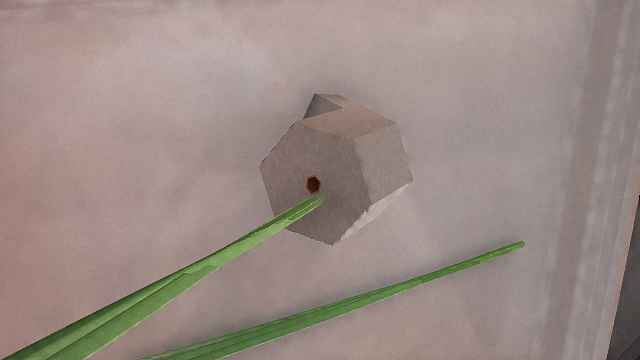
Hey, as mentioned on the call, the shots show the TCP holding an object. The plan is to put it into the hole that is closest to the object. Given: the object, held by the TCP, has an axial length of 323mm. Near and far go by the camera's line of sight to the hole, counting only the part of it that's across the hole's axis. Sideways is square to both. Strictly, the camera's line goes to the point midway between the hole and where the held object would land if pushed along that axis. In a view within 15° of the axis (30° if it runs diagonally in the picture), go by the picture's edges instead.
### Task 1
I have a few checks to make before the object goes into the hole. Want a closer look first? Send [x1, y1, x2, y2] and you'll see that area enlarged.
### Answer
[260, 140, 360, 240]
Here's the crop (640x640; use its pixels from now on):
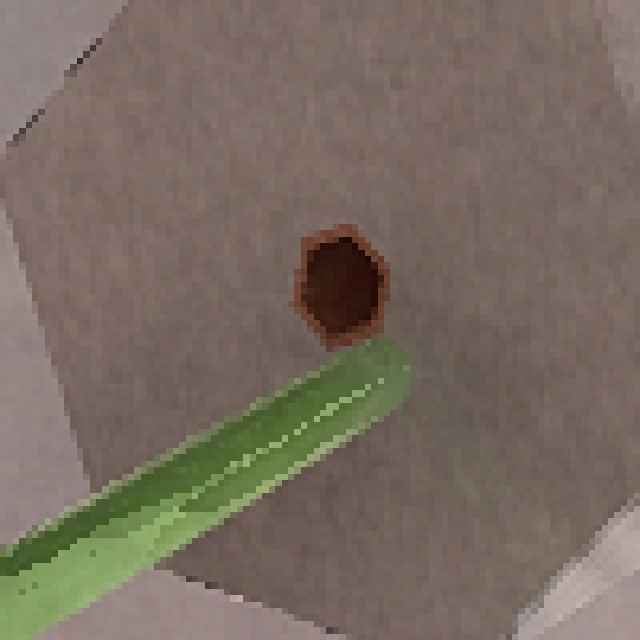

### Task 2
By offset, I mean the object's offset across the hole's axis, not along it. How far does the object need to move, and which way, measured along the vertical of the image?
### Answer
4.4 mm toward the top

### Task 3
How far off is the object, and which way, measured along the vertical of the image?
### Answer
4.4 mm toward the bottom

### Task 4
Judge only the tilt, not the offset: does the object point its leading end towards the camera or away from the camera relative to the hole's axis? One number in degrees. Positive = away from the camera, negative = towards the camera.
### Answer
5.9

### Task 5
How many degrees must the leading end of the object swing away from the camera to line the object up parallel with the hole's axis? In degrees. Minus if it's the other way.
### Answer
-5.9

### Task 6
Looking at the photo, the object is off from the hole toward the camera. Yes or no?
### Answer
Yes

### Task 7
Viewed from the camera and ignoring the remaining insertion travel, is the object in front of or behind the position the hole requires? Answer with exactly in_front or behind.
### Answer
in_front
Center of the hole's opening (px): [341, 286]
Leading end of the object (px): [385, 370]
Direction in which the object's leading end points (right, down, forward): [0.35, -0.18, 0.92]
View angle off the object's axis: 23.9 deg
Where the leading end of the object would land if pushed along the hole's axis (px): [394, 366]
